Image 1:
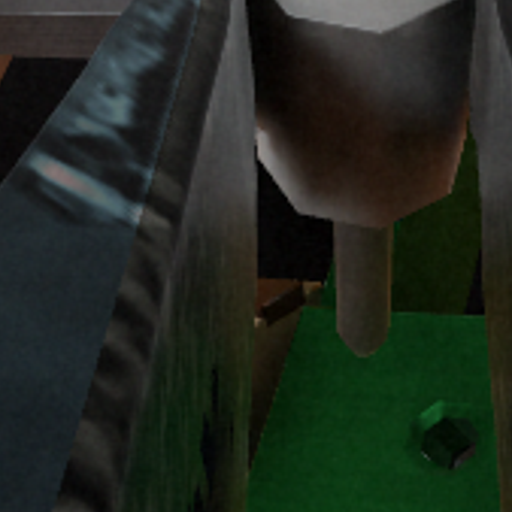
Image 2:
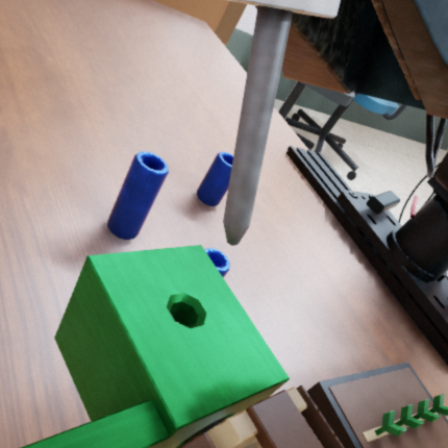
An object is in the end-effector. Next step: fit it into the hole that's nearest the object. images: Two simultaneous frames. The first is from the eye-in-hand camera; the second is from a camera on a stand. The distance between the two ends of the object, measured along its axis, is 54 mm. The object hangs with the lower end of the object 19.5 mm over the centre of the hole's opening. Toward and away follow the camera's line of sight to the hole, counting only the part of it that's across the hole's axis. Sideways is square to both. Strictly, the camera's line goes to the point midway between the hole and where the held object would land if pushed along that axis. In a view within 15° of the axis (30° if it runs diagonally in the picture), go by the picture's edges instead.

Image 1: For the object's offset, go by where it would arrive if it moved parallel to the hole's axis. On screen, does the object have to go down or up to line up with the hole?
Down

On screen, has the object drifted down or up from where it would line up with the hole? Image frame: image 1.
Up

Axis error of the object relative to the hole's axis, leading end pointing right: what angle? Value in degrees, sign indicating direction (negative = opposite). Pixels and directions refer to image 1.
-23

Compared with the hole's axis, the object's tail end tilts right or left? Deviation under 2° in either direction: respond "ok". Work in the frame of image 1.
Right

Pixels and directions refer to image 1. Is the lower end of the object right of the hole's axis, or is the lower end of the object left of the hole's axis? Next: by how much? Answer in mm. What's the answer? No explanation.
Left, 0.3 mm

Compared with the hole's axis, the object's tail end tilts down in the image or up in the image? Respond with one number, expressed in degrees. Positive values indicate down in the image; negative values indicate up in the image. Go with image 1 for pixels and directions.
-2

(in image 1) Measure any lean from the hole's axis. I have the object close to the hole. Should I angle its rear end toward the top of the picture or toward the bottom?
Bottom
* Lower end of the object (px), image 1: (363, 349)
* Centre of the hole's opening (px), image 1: (445, 438)
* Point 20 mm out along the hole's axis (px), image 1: (364, 362)
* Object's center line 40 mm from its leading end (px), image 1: (363, 80)
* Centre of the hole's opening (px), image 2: (186, 310)
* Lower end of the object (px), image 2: (232, 244)
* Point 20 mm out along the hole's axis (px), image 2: (237, 238)
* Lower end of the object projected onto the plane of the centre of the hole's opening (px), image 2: (182, 314)
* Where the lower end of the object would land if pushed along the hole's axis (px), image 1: (441, 425)
